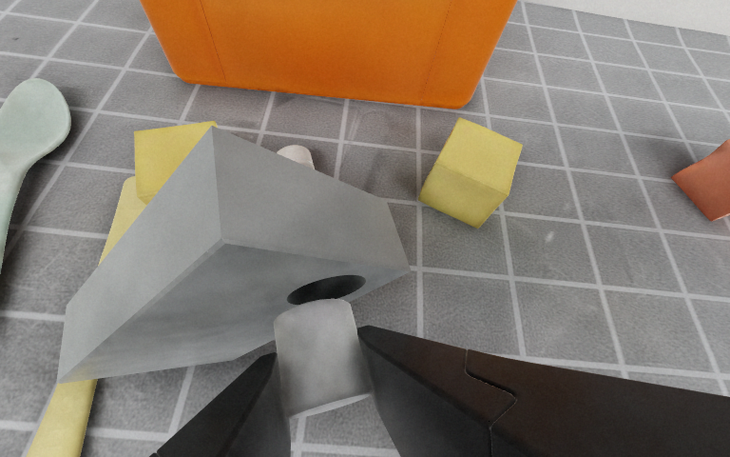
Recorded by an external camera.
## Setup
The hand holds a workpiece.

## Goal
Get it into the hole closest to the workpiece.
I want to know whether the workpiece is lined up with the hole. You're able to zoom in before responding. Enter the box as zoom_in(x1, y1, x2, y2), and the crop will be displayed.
zoom_in(190, 220, 390, 420)
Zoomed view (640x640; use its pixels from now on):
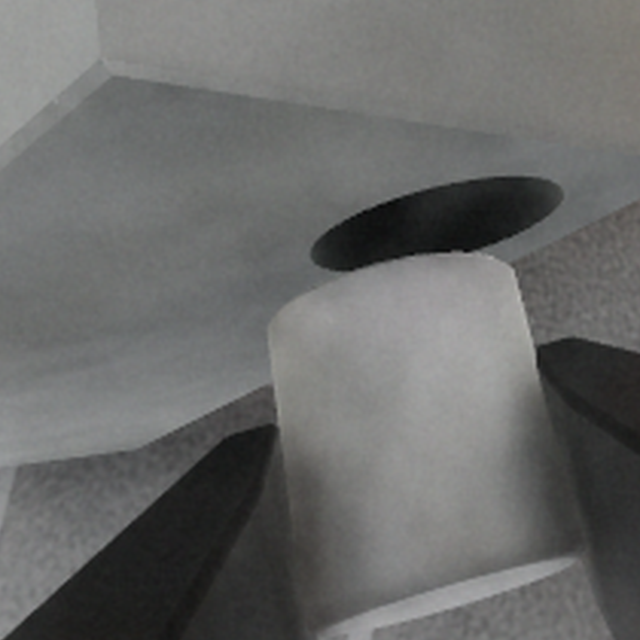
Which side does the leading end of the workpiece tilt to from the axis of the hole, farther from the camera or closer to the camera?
Farther
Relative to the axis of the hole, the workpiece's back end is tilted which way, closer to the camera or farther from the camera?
Closer
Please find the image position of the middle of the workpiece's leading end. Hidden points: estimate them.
(393, 303)
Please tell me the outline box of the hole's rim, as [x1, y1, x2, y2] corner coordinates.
[309, 176, 563, 272]
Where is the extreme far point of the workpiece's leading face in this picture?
(404, 339)
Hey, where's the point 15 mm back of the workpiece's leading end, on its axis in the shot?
(430, 504)
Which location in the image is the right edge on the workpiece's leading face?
(514, 274)
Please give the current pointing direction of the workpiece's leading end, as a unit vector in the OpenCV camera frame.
[-0.26, -0.82, 0.51]
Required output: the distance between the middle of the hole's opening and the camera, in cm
8.7 cm
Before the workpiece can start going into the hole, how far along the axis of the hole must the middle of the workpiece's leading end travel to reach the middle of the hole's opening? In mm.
5.1 mm
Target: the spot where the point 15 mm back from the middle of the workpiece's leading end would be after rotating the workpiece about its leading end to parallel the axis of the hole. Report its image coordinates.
(434, 505)
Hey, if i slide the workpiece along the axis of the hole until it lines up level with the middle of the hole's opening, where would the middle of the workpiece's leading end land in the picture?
(381, 241)
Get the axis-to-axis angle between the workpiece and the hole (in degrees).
6
